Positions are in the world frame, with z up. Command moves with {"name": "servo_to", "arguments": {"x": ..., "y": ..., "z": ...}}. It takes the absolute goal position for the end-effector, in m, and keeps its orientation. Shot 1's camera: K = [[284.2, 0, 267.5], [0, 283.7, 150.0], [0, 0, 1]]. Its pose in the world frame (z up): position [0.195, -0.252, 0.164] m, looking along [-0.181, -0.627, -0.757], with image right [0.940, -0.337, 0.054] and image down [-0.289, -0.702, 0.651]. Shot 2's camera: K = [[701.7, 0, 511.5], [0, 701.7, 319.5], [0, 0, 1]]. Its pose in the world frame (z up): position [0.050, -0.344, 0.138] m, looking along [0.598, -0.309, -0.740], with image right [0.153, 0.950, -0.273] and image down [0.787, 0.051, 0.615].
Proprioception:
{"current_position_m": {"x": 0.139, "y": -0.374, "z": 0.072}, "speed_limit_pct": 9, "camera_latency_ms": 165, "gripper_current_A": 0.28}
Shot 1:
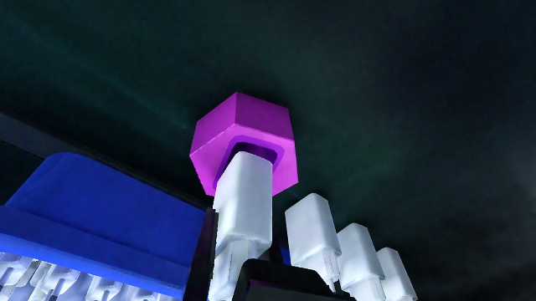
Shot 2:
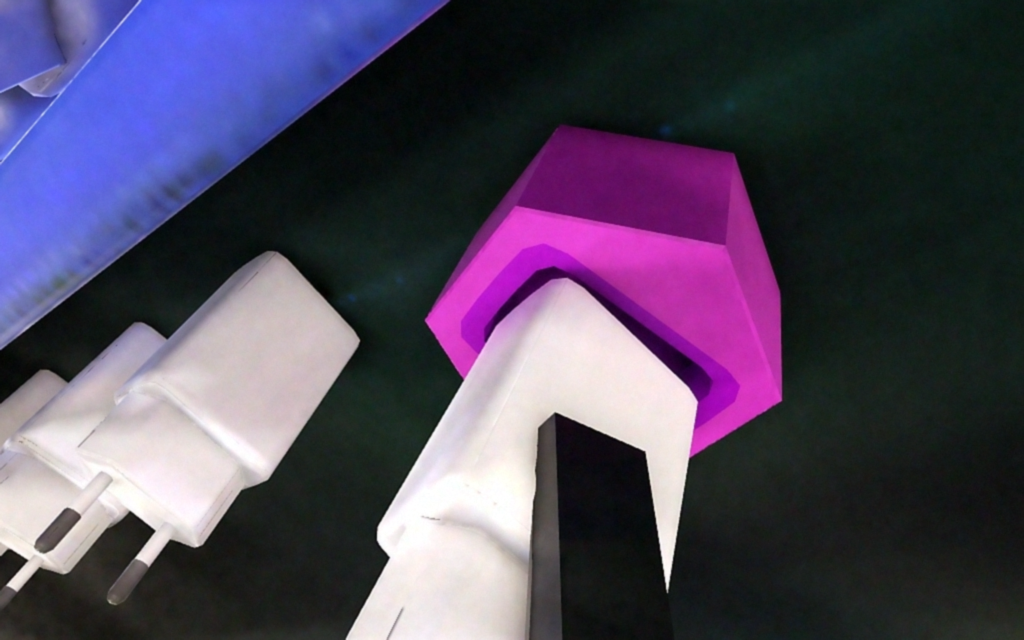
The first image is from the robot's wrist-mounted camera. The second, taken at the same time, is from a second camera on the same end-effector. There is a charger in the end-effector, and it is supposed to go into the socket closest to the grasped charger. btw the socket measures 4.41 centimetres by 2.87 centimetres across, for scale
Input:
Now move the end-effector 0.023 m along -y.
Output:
{"name": "servo_to", "arguments": {"x": 0.139, "y": -0.397, "z": 0.072}}
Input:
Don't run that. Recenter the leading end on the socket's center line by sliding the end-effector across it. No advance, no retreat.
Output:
{"name": "servo_to", "arguments": {"x": 0.141, "y": -0.375, "z": 0.072}}
